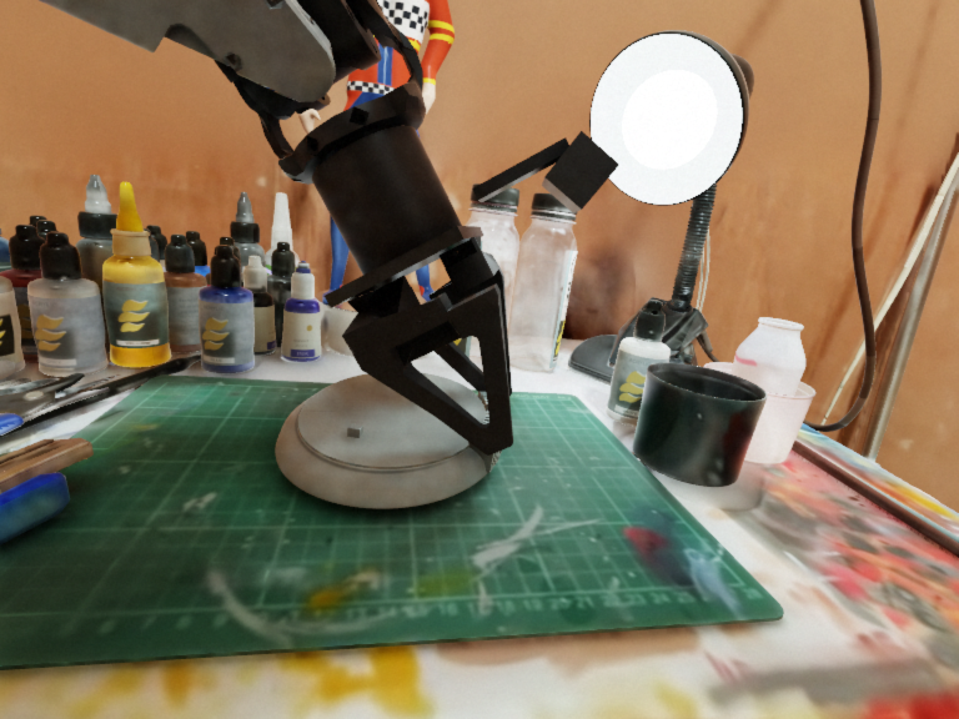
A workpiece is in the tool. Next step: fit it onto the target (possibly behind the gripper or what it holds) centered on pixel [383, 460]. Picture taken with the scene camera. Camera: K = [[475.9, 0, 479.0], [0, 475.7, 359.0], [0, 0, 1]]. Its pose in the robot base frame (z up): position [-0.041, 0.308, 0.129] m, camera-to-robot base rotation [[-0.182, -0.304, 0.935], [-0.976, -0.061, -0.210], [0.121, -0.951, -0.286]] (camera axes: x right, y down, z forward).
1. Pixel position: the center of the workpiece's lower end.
(397, 430)
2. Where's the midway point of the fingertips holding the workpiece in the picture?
(501, 421)
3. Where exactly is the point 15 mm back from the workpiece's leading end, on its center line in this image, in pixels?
(399, 406)
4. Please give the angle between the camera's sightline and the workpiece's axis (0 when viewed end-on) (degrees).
65°
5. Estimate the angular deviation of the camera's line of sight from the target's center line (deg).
61°
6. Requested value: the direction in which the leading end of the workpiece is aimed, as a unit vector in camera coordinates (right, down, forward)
[-0.12, 0.95, 0.27]
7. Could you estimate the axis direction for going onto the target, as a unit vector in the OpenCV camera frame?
[-0.12, 0.95, 0.29]
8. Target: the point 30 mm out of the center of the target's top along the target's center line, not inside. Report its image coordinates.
(387, 406)
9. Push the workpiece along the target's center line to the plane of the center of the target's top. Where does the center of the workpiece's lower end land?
(396, 437)
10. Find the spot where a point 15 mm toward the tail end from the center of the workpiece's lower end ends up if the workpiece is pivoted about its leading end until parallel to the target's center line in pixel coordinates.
(399, 406)
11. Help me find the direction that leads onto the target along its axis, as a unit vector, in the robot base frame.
[0.00, 0.00, -1.00]
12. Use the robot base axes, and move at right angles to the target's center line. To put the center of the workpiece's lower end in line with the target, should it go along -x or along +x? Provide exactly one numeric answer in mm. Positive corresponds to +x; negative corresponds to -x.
-26.4
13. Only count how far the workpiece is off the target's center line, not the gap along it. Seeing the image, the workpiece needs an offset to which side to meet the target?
The left
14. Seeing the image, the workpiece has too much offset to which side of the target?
The right
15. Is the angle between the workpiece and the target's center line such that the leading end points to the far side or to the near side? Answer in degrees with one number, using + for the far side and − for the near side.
-1
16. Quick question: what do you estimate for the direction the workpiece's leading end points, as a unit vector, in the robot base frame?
[-0.01, 0.00, -1.00]
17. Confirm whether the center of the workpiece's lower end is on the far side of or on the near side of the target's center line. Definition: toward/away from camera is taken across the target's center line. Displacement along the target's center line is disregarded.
Far side
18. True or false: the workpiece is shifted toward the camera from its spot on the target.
False
